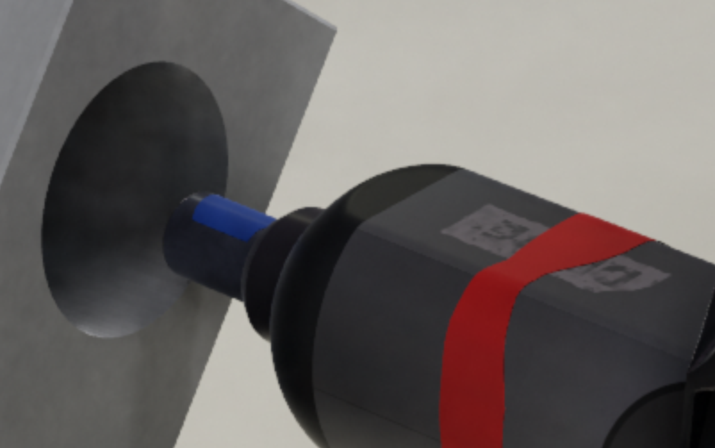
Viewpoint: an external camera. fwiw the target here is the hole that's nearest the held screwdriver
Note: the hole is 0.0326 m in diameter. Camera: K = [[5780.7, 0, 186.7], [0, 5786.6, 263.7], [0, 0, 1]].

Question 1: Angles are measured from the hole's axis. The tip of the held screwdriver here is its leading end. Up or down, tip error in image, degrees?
Up 3°
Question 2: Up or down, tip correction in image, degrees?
Down 3°
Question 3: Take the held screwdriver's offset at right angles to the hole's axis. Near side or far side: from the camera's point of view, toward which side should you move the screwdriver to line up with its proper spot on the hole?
Near side
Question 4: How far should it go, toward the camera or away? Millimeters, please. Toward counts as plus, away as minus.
+9.5 mm
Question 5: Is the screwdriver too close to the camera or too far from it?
Too far
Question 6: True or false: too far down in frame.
True
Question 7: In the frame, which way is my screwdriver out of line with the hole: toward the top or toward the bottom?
bottom
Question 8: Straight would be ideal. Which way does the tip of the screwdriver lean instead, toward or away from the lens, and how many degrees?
Away from the lens, 4°
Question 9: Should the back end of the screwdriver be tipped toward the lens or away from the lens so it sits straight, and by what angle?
Away from the lens, 4°
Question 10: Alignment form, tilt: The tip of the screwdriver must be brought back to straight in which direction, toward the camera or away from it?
The tip must be brought back 4° toward the camera.
